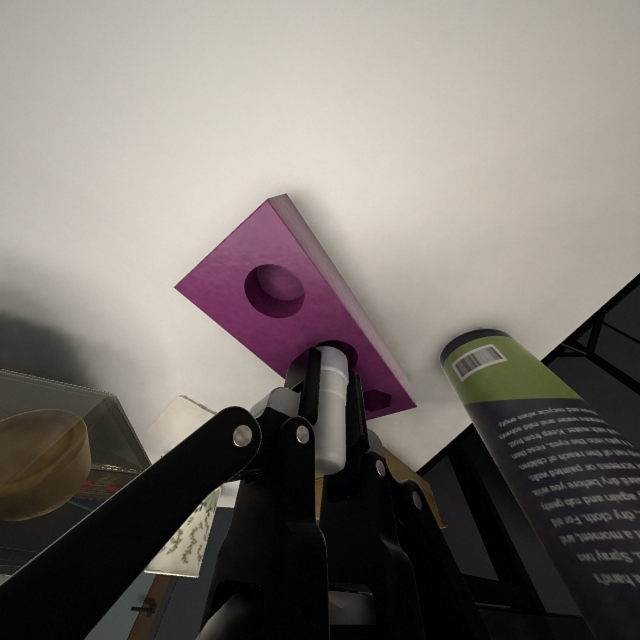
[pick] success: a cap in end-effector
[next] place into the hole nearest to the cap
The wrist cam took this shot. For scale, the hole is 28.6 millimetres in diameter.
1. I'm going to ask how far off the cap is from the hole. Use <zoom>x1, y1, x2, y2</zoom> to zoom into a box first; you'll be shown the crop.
<zoom>210, 290, 430, 510</zoom>
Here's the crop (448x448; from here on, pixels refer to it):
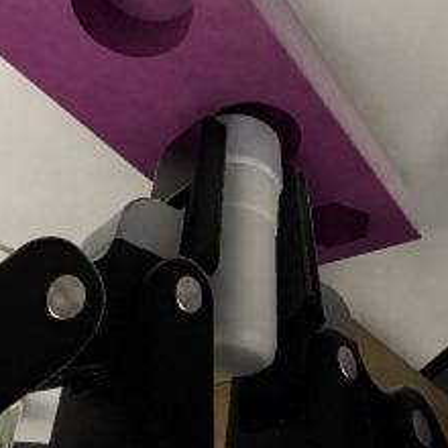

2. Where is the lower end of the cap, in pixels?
[235, 145]

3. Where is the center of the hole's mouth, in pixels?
[251, 139]

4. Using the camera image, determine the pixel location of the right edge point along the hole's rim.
[301, 140]

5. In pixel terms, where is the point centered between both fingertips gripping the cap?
[232, 160]

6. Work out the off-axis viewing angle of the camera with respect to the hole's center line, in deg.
47 degrees

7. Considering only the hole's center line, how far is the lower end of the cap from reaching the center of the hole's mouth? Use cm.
0.25 cm

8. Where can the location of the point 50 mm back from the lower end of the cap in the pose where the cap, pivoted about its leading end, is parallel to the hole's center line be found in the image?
[225, 351]

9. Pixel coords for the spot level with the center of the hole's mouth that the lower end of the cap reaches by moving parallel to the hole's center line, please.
[235, 138]

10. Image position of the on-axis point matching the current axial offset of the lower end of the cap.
[251, 145]

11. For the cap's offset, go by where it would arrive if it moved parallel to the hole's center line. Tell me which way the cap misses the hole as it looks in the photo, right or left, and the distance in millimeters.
Left, 4.6 millimeters
